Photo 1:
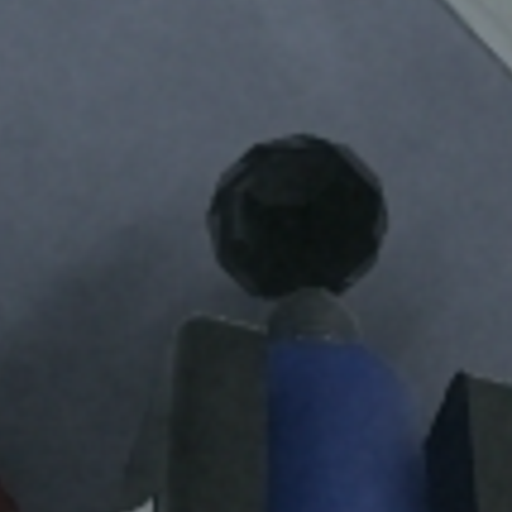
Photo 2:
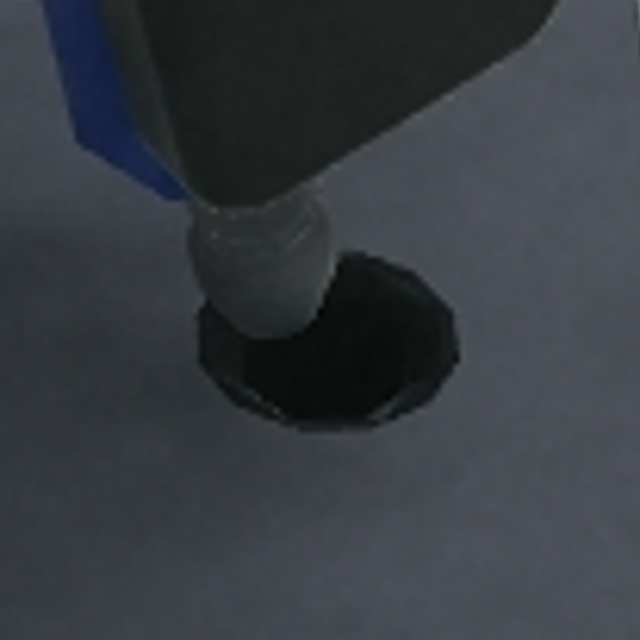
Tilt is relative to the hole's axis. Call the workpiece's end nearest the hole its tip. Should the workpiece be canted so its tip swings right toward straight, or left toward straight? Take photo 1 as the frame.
Left
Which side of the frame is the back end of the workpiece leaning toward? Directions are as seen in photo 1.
Left
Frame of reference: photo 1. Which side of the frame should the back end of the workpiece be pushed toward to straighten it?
Right
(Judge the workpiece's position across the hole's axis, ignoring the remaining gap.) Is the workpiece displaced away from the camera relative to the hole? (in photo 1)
Yes
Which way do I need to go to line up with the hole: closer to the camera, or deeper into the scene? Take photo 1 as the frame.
Closer to the camera.
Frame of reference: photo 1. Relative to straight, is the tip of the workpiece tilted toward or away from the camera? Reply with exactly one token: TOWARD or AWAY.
TOWARD
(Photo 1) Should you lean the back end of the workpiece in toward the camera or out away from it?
toward
